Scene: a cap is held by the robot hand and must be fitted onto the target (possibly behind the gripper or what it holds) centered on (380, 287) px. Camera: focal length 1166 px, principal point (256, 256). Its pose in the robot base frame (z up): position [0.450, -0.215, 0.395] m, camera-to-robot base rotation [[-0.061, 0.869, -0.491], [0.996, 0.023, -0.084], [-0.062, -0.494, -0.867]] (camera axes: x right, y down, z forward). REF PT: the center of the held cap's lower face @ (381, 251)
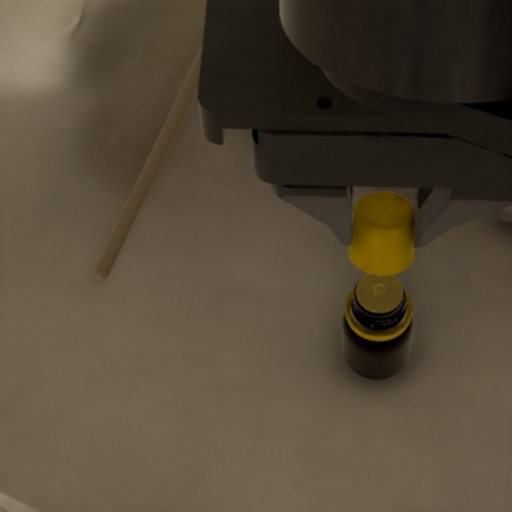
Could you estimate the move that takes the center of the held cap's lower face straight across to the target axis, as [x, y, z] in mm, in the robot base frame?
[7.4, -0.1, 0.0]

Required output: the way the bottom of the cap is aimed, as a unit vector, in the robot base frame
[0.25, -0.02, -0.97]

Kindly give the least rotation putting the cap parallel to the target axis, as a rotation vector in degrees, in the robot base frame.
[1, 14, 0]

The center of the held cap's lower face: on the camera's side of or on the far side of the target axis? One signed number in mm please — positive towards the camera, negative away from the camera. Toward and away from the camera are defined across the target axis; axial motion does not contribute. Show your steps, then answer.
Bottom at (381, 251), target at (380, 287)
Gap along the axis ≈ 10.6 mm
Pushed straight on, it lands at (380, 267)
Its miss has a component of 19.4 px away from the camera
Scale that way ≈ 2.63 px/mm
Offset = 19.4 / 2.63 = 7.4 mm
Answer: -7.4

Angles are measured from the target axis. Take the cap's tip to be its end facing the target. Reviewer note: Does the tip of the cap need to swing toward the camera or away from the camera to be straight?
The tip needs to swing 14° away from the camera.

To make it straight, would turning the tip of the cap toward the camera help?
No

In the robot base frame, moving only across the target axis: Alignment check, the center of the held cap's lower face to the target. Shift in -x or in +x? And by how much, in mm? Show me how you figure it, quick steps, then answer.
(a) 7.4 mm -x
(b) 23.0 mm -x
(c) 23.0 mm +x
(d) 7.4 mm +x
Move right ≈ 0.3 mm, along [0.05, 1.00, 0.00]
Move away from the camera ≈ -7.4 mm, along [-1.00, 0.05, 0.00]
x: 0.3 × 0.05 + -7.4 × -1.0 = 7.4 mm
Answer: d

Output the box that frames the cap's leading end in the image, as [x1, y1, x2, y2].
[348, 228, 414, 276]

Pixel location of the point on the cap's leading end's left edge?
(348, 249)

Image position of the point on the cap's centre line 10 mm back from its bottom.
(383, 230)

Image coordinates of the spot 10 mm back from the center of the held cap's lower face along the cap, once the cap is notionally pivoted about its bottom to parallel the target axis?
(382, 236)

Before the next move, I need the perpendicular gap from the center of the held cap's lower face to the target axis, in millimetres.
7.4
